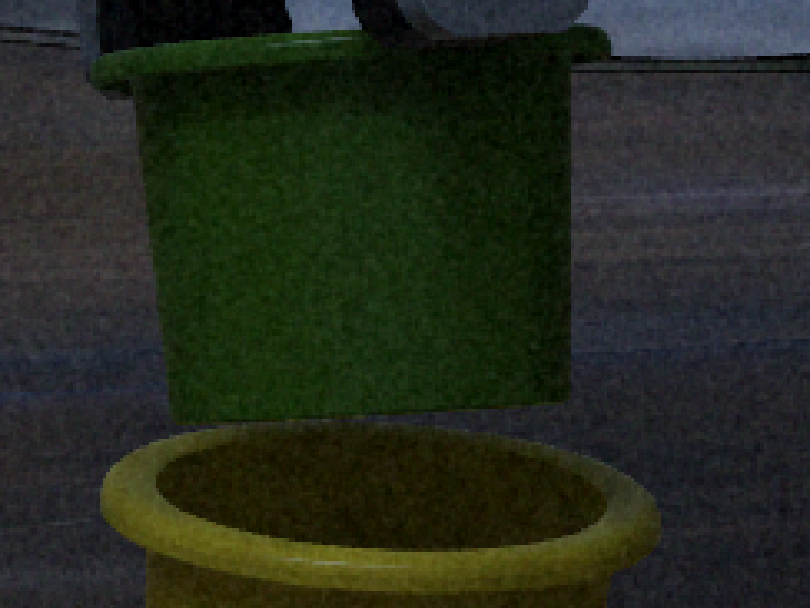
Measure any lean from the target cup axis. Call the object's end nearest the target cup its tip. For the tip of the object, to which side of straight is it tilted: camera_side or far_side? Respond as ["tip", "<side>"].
["tip", "camera_side"]
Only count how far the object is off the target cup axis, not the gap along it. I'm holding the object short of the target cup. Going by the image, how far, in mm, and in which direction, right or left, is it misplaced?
1 mm, left
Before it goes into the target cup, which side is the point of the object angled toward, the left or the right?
It's angled toward the right.
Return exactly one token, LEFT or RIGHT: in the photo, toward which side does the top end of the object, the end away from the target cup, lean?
LEFT
